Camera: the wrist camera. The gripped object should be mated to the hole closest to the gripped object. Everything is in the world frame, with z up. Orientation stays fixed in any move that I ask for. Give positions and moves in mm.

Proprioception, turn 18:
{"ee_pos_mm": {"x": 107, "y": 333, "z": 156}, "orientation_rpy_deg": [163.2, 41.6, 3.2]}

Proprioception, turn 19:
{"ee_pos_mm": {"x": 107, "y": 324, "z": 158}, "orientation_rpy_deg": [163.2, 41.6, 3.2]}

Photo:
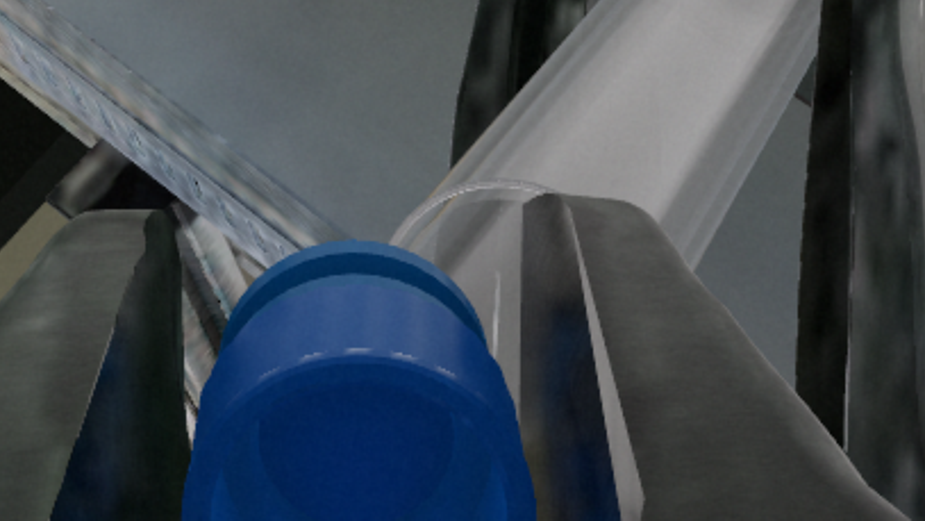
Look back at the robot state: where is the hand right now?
{"x": 107, "y": 324, "z": 158}
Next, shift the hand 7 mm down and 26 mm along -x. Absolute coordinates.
{"x": 81, "y": 324, "z": 151}
